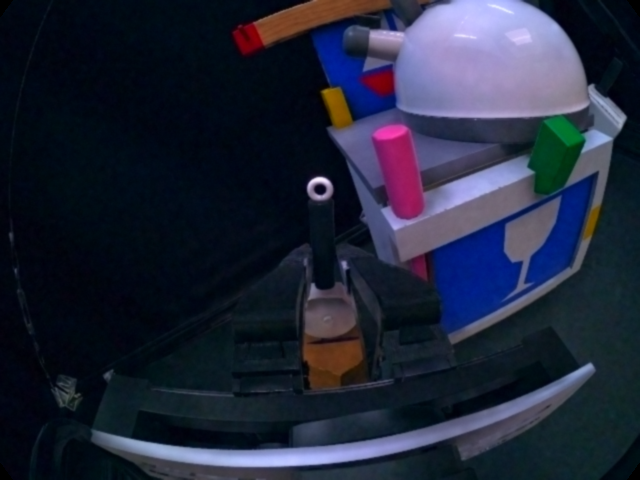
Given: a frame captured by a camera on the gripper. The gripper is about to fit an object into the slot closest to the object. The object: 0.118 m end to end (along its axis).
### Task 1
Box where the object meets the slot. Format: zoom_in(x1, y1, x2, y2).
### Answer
zoom_in(220, 180, 450, 410)
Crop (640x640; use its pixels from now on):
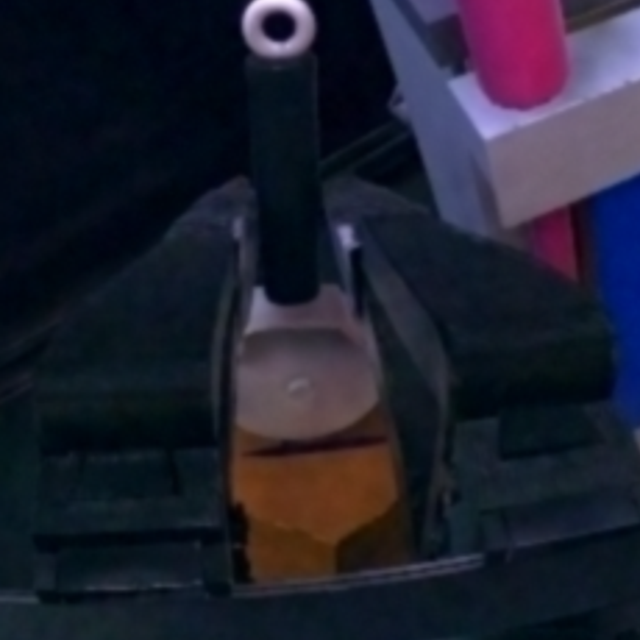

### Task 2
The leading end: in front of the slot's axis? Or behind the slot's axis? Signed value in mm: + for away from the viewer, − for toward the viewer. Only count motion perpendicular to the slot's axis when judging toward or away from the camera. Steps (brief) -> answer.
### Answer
Leading end at [303, 437], slot at [319, 447]
Gap along the axis ≈ 2.4 mm
Pushed straight in, it lands at [303, 443]
Its miss has a component of 4.3 px away from the viewer
Scale that way ≈ 2.86 px/mm
Offset = 4.3 / 2.86 = 1.5 mm
So: 1.5

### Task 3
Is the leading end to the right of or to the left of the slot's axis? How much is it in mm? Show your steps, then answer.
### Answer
Leading end at [303, 437], slot at [319, 447]
Gap along the axis ≈ 2.4 mm
Pushed straight in, it lands at [303, 443]
Its miss has a component of 16.2 px to the left
Scale that way ≈ 3.78 px/mm
Offset = 16.2 / 3.78 = 4.3 mm
So: left, 4.3 mm

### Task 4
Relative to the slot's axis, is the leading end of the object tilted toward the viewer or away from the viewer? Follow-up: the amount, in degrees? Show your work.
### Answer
Leading end at [303, 437]
50 mm back along its center line: [297, 295]
If it were straight, that would be at [294, 292]
The difference has a component of 3.5 px toward the viewer
At about 2.86 px/mm, that's 3.5 / 2.86 = 1.2 mm
Its back end leans asin(1.2 / 50) = 1° that way, so its leading end points away from the viewer
So: away, 1°

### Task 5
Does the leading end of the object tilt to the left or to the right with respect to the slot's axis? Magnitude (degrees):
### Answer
left, 1°

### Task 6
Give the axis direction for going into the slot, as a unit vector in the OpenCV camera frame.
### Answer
[0.06, 0.87, 0.49]
